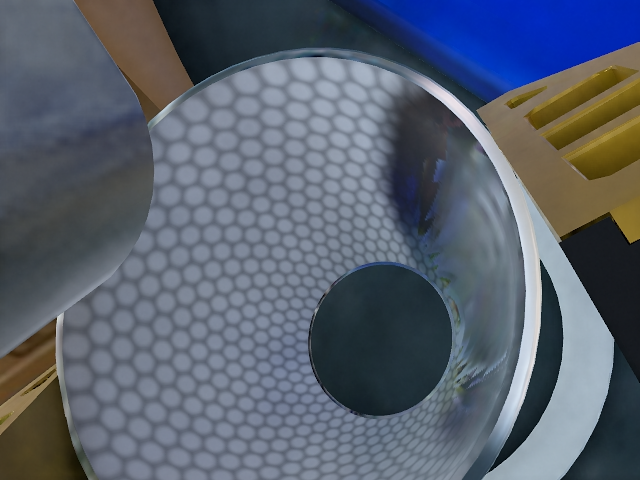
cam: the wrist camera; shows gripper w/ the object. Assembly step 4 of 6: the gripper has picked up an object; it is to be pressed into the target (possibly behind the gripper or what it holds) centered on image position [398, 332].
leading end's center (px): (378, 338)
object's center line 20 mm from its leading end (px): (335, 323)
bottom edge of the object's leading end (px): (386, 426)
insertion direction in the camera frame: [0.38, 0.39, 0.84]
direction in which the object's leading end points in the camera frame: [0.43, 0.24, 0.87]
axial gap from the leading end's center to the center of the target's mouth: 23 mm
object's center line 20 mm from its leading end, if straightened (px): (341, 305)
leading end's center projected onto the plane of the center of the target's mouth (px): (410, 367)
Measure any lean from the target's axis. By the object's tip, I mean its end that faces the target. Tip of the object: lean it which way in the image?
Left
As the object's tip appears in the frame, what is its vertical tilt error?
Tip tilted up
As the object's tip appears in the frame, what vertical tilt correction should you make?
Tip tilted down
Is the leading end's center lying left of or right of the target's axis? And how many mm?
2 mm right
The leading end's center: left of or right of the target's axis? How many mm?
2 mm right
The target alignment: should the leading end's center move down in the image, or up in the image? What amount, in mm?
8 mm up
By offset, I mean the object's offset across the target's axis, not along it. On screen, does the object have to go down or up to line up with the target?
Up
